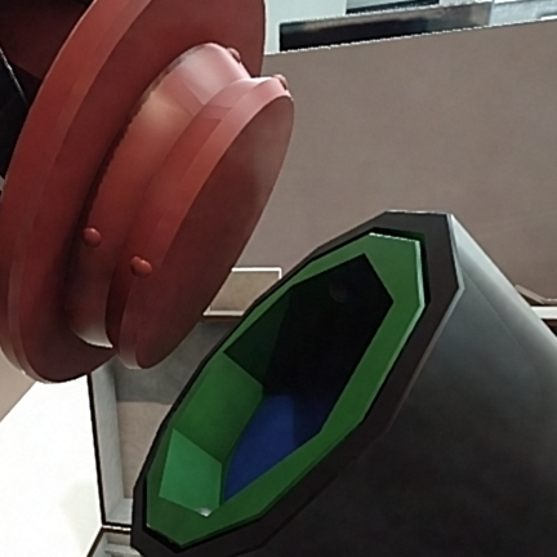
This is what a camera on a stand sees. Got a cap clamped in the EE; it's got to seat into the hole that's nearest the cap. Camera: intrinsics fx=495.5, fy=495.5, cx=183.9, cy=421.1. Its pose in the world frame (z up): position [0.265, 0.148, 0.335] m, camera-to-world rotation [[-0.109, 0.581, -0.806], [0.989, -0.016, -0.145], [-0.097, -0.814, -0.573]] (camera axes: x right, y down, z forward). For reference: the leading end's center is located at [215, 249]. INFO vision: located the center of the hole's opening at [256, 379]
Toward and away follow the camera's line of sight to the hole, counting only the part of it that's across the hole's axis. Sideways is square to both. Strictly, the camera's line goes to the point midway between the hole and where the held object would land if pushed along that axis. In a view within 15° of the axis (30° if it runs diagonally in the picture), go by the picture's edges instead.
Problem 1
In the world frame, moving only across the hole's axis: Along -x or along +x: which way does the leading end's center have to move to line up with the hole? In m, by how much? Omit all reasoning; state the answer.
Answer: 0.007 m +x
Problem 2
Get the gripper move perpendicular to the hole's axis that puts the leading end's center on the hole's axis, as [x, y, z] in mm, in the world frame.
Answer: [6.6, -5.9, -5.8]
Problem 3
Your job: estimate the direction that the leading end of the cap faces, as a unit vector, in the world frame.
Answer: [0.31, 0.83, -0.46]
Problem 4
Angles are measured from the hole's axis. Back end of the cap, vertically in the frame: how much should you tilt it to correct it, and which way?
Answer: 9°, up
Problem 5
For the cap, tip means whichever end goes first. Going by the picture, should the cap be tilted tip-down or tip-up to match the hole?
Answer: tip-down
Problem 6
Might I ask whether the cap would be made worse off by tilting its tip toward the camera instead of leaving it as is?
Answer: Yes
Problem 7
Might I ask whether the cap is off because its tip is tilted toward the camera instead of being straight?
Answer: Yes
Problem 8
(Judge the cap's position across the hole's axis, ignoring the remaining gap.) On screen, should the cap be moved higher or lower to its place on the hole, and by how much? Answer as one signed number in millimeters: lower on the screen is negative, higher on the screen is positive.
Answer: -10 mm
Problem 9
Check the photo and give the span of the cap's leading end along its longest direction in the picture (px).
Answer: 329
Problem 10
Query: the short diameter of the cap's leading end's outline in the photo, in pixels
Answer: 71
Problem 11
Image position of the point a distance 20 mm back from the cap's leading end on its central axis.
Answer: [98, 178]
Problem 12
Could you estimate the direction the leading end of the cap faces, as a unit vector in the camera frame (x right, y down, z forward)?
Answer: [0.83, 0.54, -0.10]
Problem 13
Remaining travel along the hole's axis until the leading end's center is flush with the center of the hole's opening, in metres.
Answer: 0.016 m
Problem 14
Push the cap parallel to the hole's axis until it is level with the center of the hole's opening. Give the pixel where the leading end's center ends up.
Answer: [295, 322]
